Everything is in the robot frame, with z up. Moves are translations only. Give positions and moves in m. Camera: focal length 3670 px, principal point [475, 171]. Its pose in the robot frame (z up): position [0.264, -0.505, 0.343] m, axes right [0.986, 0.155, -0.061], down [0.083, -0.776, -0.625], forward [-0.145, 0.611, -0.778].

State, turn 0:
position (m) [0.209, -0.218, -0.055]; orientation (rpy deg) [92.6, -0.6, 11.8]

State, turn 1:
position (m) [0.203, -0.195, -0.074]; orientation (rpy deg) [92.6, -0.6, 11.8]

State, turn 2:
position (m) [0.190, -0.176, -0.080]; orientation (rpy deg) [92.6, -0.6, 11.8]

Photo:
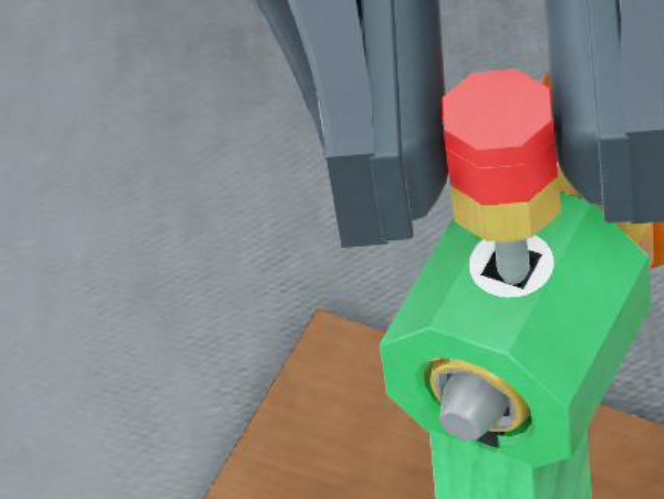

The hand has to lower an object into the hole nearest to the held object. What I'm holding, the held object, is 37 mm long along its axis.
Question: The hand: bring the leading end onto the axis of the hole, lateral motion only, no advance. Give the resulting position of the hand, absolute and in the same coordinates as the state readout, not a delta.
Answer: [0.189, -0.173, -0.080]
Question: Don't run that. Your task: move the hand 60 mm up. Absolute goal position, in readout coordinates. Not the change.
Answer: [0.190, -0.176, -0.020]
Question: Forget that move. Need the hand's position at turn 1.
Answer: [0.203, -0.195, -0.074]
